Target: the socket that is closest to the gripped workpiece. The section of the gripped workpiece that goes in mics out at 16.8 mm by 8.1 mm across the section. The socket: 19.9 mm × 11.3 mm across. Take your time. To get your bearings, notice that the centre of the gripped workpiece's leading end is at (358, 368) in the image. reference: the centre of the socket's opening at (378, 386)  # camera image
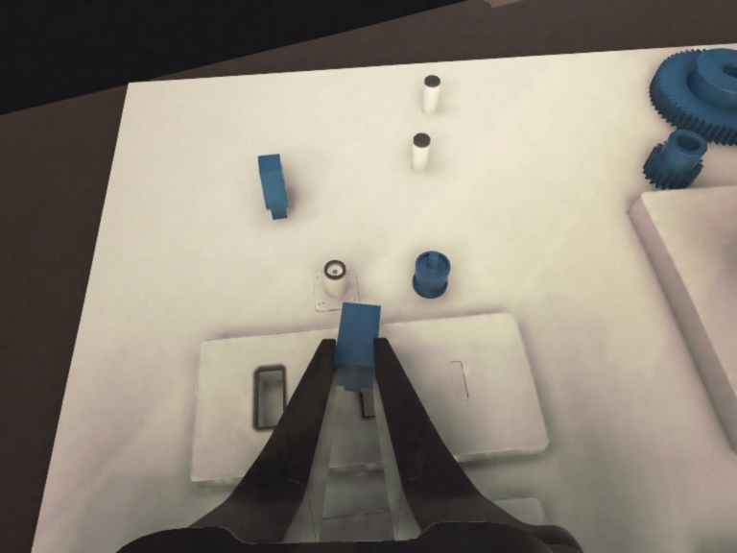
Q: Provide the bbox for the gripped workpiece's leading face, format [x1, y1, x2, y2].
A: [344, 345, 371, 392]
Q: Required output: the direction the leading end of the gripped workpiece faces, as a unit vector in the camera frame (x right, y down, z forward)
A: [-0.01, 0.55, 0.83]
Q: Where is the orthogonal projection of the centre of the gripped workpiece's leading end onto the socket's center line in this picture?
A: (378, 381)
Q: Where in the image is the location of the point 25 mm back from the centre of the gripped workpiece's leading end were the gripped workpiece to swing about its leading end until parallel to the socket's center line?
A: (357, 336)
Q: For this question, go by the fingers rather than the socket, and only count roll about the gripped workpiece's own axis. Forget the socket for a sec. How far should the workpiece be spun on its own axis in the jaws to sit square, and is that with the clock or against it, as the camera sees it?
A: 7.1 degrees against the clock
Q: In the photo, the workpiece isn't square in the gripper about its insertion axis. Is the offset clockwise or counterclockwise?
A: Clockwise
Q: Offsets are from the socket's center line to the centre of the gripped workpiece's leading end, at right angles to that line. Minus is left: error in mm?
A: -7 mm
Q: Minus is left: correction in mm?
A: 7 mm
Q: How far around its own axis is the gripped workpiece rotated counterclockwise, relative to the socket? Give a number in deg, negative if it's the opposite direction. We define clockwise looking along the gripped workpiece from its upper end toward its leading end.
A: -12.0
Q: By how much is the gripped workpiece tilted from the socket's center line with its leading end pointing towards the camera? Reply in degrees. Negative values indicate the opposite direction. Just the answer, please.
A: +1.3
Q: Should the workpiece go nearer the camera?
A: Yes
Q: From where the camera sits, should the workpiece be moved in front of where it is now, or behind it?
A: in front
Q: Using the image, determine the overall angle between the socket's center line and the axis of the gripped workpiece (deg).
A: 1.4°
